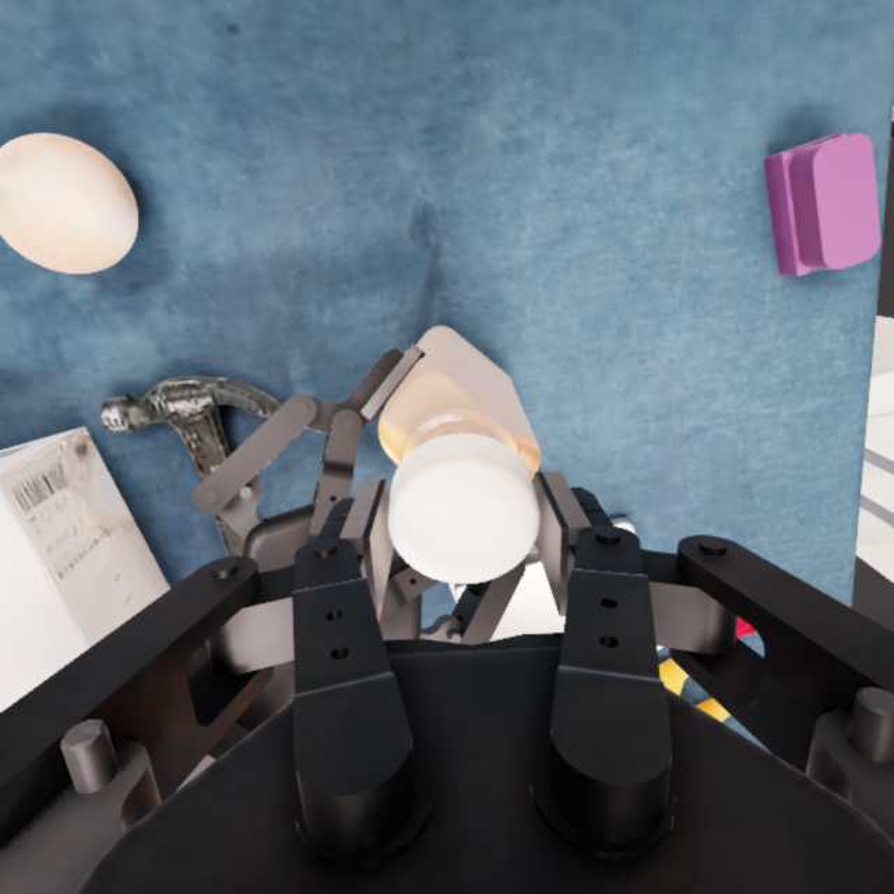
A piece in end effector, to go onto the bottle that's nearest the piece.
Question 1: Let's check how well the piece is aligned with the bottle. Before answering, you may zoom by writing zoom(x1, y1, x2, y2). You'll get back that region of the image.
zoom(340, 360, 590, 610)
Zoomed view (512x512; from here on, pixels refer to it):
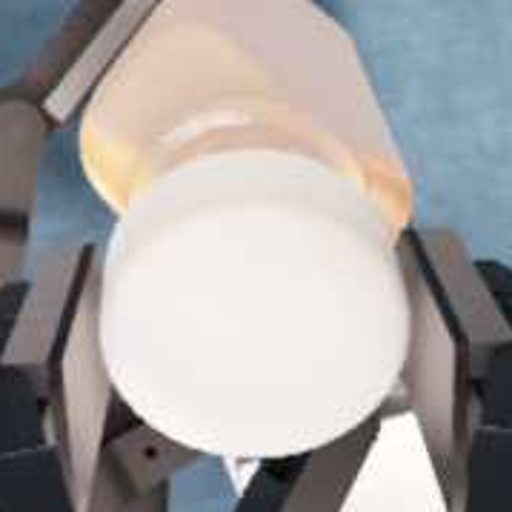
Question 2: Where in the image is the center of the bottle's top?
(249, 244)
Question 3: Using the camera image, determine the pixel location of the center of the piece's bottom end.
(251, 276)
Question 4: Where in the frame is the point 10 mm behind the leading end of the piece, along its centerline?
(254, 319)
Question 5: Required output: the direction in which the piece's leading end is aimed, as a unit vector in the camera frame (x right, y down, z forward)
[-0.01, -0.50, 0.87]
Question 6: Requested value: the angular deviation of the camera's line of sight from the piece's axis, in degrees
35
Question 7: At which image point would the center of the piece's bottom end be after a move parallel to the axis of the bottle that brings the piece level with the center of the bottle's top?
(249, 213)
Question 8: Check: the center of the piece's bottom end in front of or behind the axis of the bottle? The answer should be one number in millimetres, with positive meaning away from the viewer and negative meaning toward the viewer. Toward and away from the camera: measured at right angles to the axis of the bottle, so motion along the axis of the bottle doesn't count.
-5
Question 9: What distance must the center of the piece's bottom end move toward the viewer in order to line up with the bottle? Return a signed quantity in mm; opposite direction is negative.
-5
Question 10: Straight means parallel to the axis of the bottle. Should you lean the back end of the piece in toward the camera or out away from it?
toward
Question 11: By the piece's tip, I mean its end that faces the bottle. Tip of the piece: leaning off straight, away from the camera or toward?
Toward
